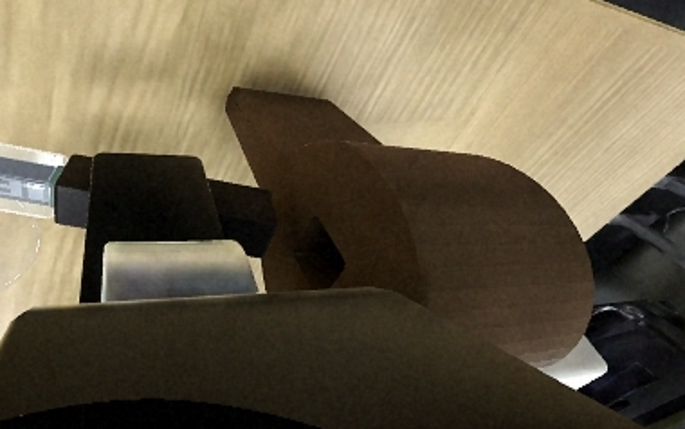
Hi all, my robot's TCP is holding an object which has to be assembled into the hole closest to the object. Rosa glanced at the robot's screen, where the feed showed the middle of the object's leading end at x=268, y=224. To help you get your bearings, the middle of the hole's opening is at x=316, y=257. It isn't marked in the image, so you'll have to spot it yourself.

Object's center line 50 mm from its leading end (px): x=34, y=183
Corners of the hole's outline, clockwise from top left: x=315, y=213, x=347, y=264, x=318, y=303, x=292, y=252
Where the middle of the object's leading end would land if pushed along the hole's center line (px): x=288, y=224

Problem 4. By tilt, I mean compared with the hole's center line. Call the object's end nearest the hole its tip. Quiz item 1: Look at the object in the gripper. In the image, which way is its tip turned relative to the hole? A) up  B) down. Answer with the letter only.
B

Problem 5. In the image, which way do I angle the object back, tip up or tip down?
Tip up

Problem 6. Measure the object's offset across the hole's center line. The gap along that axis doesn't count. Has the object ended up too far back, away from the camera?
Yes

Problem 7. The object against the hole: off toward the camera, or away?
away

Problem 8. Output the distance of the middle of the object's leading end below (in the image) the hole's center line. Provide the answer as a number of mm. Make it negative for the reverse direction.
-6.6

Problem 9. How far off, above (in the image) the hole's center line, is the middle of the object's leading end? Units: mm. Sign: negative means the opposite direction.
+6.6

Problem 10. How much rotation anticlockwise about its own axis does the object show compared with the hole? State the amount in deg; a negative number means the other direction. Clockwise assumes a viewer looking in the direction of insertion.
0

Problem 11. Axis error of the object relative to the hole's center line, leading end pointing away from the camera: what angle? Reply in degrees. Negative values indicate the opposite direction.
-12

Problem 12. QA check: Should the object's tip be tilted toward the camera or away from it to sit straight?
The tip should be tilted 12° away from the camera.
